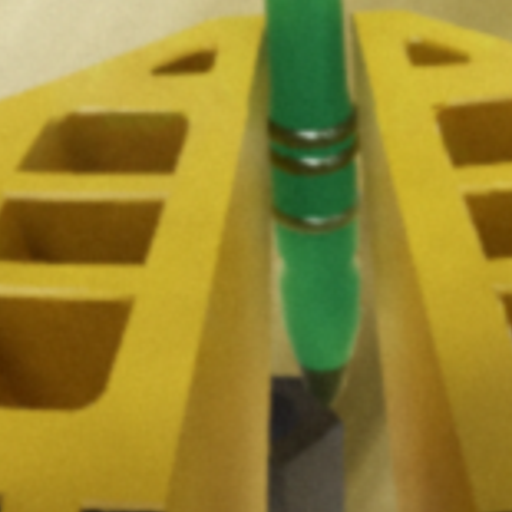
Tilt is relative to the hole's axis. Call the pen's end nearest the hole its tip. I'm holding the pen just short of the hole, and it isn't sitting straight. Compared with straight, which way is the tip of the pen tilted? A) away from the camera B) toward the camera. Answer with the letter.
A
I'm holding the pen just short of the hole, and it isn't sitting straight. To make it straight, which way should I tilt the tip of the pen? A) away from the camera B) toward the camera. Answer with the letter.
B
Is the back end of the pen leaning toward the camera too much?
Yes
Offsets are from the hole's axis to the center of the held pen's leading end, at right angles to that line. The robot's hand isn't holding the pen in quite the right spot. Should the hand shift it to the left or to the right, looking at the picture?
It should shift it to the left.
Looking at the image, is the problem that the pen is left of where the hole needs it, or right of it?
It's right of it.
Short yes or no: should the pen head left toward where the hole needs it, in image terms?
Yes
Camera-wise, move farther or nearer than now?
Farther
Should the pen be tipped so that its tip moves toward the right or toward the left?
Its tip should move toward the left.
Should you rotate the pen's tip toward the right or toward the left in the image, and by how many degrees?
Toward the left, 1.8°
